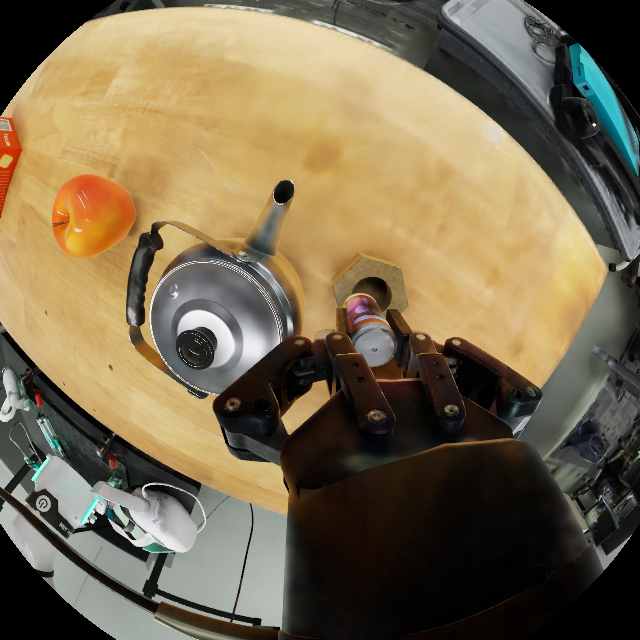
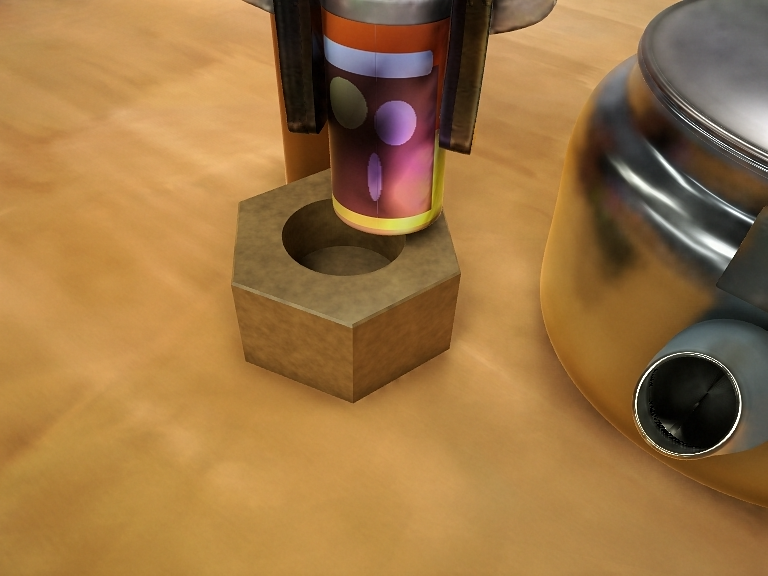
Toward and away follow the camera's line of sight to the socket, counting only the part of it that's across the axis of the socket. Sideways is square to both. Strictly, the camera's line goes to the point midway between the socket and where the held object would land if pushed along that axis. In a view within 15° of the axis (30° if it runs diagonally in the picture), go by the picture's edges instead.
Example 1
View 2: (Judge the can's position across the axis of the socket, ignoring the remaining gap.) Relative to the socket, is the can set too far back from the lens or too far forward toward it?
Too far back from the lens, 7.9 mm.
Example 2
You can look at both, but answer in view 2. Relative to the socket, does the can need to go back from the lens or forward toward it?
Forward toward the lens, 7.9 mm.
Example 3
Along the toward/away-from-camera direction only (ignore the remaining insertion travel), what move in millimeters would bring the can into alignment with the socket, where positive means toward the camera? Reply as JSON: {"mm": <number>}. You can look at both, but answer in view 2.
{"mm": 7.9}
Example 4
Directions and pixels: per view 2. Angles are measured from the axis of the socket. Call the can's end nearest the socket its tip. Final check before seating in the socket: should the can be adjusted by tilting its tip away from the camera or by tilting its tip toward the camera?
It should be adjusted by tilting its tip 5° away from the camera.
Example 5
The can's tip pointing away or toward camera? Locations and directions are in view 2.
toward
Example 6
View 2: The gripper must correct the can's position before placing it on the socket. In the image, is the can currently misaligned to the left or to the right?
To the right
